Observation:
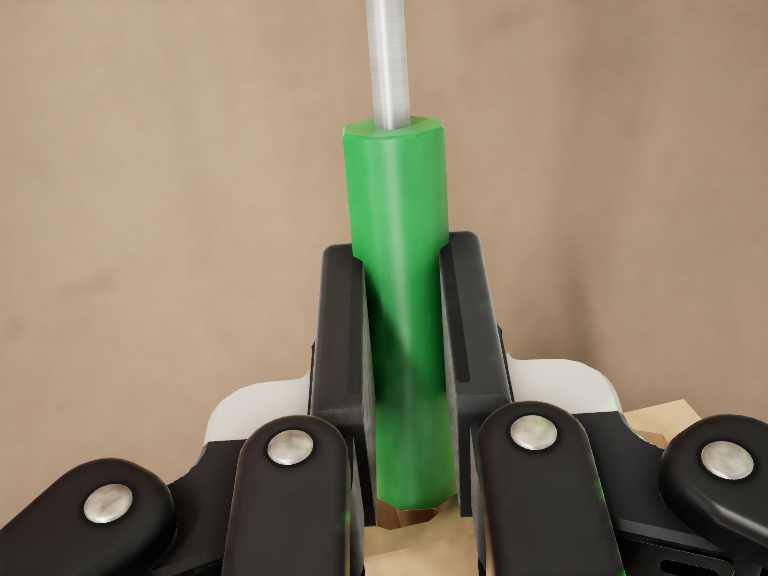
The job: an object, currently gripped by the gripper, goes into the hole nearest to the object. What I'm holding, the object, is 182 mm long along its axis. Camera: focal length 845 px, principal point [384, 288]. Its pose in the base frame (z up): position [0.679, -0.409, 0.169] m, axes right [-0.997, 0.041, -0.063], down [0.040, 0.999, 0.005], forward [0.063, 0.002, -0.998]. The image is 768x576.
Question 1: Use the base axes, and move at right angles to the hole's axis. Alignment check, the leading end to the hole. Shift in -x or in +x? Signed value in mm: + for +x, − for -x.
1.9
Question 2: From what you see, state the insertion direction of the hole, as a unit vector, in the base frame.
[-0.19, 0.95, -0.26]
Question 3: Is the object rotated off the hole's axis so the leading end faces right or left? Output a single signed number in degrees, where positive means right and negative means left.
-9
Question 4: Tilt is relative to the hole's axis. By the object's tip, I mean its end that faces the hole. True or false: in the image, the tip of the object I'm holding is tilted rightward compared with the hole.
False
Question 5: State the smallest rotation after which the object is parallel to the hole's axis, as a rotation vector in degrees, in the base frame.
[6, 4, 10]
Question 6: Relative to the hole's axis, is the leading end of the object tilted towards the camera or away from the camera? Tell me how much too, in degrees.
Away, 8 degrees
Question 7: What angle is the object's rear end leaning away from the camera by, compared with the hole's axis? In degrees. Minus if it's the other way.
-8
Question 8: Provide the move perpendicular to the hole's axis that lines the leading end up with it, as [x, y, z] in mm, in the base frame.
[1.9, 0.6, 0.7]
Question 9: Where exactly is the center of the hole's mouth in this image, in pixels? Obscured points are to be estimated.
[407, 501]
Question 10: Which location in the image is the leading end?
[416, 485]
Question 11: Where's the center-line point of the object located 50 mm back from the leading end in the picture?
[397, 195]
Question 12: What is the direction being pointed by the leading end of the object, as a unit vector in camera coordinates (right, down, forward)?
[0.07, 0.92, 0.38]
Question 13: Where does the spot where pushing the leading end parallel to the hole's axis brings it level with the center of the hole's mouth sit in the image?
[419, 496]
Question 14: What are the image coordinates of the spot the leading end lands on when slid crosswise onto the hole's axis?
[404, 489]
